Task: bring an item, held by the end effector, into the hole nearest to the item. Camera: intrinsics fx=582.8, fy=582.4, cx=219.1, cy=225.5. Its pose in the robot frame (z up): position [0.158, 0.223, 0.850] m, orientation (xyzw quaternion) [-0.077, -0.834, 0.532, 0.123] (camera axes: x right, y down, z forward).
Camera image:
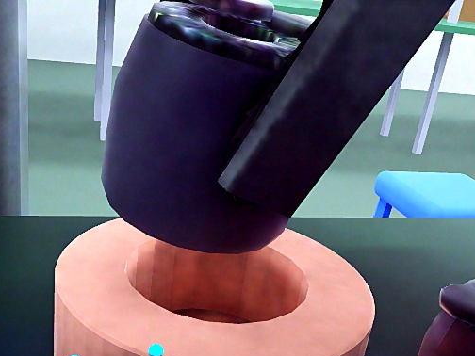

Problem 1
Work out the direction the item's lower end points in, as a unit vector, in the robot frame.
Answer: [0.11, -0.11, -0.99]
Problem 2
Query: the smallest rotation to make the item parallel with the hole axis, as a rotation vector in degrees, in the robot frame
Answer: [7, 6, 0]
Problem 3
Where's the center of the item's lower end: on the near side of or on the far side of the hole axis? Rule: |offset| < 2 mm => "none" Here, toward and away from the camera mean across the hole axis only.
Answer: Near side
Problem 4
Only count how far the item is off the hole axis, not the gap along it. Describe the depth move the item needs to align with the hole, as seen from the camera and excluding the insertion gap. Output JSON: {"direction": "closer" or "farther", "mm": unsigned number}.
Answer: {"direction": "farther", "mm": 3.6}
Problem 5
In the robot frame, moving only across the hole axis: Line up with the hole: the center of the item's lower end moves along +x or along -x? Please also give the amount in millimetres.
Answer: -x, 9.5 mm
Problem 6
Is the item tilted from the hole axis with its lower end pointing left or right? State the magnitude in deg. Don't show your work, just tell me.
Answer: Left, 8 degrees
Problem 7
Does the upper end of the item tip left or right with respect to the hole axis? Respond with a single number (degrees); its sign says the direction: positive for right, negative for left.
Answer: +8
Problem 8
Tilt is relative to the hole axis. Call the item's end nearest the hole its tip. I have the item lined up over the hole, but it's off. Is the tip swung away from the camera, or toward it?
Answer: Away from the camera.
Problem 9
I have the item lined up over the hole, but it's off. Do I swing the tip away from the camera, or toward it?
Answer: Toward the camera.
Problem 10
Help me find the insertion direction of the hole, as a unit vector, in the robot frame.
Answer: [0.00, 0.00, -1.00]
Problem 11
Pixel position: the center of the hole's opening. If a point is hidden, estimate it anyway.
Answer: (217, 271)
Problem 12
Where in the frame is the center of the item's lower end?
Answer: (194, 203)
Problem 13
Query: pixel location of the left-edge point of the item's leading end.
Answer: (104, 181)
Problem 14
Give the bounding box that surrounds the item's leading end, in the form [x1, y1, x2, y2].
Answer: [102, 162, 281, 255]
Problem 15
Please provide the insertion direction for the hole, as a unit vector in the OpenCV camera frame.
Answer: [-0.12, 0.91, 0.40]
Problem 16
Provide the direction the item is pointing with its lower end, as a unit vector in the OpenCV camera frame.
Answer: [-0.25, 0.85, 0.47]
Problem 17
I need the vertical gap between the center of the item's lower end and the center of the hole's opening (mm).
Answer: 21.4 mm
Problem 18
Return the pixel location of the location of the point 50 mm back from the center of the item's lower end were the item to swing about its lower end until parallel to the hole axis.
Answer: (216, 6)
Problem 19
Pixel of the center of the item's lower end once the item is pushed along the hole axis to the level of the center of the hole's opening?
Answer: (185, 273)
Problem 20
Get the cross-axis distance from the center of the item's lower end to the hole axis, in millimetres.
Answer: 9.5 mm
